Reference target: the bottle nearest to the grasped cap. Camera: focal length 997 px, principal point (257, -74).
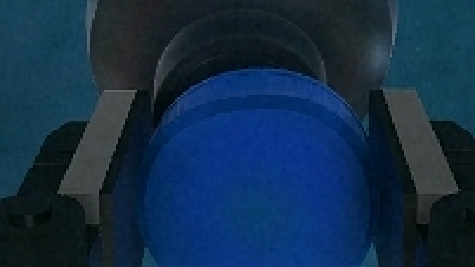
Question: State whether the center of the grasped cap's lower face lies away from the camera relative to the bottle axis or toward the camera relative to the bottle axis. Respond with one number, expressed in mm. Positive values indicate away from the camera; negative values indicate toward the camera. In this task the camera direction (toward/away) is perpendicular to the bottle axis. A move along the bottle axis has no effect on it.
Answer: 5.0
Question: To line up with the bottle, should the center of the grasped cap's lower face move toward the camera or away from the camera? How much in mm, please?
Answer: toward, 5.0 mm
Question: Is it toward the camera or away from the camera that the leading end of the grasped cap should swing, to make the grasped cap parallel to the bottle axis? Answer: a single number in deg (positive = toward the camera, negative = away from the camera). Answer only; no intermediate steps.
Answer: 10
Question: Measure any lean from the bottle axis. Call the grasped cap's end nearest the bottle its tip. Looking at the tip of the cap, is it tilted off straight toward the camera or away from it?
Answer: Away
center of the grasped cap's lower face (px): (258, 172)
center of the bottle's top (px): (241, 126)
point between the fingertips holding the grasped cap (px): (259, 165)
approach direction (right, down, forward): [-0.02, -0.25, 0.97]
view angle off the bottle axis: 26°
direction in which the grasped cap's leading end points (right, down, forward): [-0.01, -0.08, 1.00]
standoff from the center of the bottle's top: 5.2 mm
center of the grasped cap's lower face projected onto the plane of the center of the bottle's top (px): (258, 155)
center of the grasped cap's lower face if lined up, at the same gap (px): (241, 142)
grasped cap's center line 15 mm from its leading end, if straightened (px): (261, 225)
